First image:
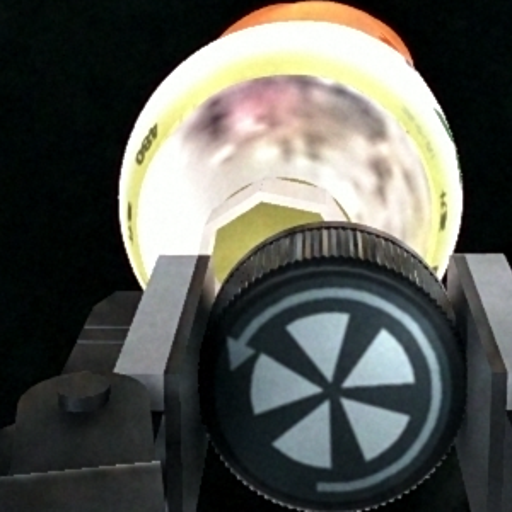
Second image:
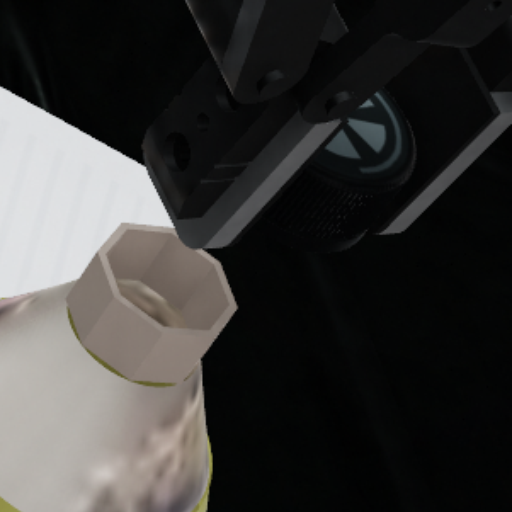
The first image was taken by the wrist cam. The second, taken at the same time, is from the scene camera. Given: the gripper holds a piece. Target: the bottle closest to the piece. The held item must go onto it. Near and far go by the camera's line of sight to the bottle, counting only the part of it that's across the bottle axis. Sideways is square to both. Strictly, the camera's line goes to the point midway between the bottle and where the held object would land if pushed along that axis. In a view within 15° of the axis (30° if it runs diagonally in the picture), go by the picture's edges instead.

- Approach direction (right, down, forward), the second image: [-0.41, 0.64, 0.66]
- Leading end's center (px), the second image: (284,177)
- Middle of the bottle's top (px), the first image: (276,275)
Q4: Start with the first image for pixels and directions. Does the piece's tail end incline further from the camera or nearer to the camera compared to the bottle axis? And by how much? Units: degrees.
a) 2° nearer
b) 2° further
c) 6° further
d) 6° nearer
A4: b
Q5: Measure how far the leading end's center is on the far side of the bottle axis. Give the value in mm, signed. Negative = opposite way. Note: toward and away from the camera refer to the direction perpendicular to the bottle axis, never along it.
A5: 1
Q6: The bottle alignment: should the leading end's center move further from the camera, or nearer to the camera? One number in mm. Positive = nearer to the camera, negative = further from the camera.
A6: 1
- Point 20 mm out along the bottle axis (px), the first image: (268,315)
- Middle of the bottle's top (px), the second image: (168,279)
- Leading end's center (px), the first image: (331,340)
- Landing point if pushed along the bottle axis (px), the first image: (333,285)
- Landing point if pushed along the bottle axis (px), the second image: (211,281)
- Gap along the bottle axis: 26 mm
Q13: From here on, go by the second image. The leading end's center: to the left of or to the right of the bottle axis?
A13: Right
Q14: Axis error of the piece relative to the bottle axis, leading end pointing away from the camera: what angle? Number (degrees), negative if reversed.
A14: 1
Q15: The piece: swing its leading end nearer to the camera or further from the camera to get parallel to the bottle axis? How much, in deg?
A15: Nearer, 1°
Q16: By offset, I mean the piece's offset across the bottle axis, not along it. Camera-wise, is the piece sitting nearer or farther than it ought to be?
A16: farther
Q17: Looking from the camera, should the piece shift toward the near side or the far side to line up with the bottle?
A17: Near side
